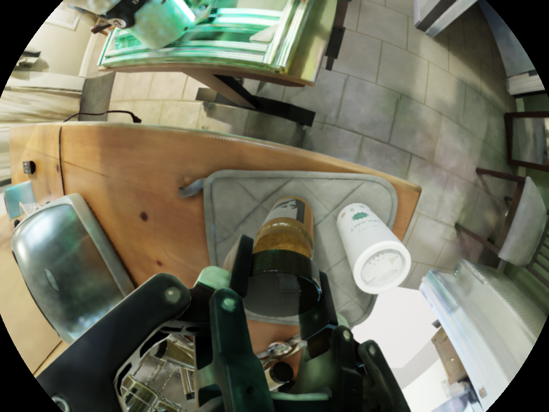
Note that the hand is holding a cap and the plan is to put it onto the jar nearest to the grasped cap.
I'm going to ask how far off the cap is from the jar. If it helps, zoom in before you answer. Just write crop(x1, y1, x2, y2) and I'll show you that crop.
crop(200, 200, 350, 350)
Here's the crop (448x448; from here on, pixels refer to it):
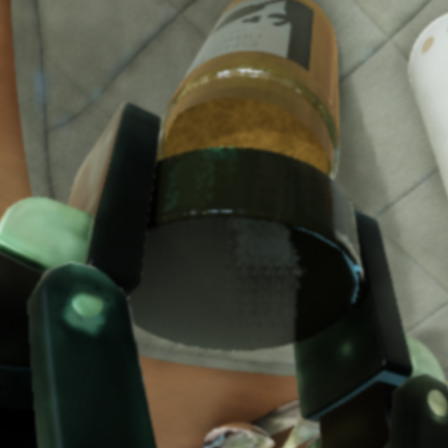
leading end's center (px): (232, 232)

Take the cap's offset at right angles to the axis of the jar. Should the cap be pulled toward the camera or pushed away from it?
pushed

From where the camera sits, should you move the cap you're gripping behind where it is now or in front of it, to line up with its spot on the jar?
Behind
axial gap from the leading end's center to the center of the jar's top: 30.0 mm

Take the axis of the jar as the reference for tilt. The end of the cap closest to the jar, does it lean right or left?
It leans left.

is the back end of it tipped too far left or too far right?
right

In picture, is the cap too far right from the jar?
Yes

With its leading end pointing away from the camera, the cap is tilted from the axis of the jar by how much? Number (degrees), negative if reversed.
-14

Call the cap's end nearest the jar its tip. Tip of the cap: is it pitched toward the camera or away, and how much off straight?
Toward, 14°
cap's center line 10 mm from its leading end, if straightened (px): (223, 267)
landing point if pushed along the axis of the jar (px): (252, 152)
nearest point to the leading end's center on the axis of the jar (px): (222, 243)
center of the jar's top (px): (244, 162)
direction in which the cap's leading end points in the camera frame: [0.04, -0.53, 0.85]
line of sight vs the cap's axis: 52 deg
